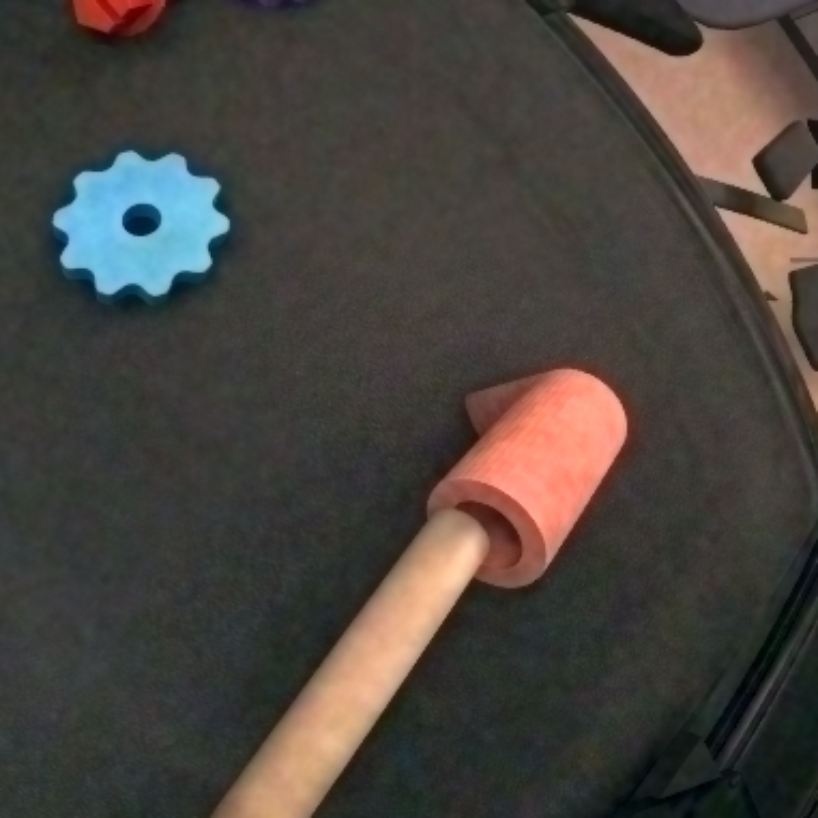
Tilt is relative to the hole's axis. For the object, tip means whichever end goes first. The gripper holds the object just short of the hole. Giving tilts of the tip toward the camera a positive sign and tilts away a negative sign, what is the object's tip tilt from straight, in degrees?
+6°
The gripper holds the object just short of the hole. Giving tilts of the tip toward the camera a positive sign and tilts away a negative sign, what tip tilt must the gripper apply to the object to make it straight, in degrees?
-6°
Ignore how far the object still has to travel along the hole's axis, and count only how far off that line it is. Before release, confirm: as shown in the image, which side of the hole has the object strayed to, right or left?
Left
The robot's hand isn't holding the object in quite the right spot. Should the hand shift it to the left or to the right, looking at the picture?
It should shift it to the right.
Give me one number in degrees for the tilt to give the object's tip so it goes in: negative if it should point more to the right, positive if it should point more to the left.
-4°
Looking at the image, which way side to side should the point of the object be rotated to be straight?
Right
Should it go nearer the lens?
Yes
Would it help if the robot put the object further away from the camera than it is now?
No
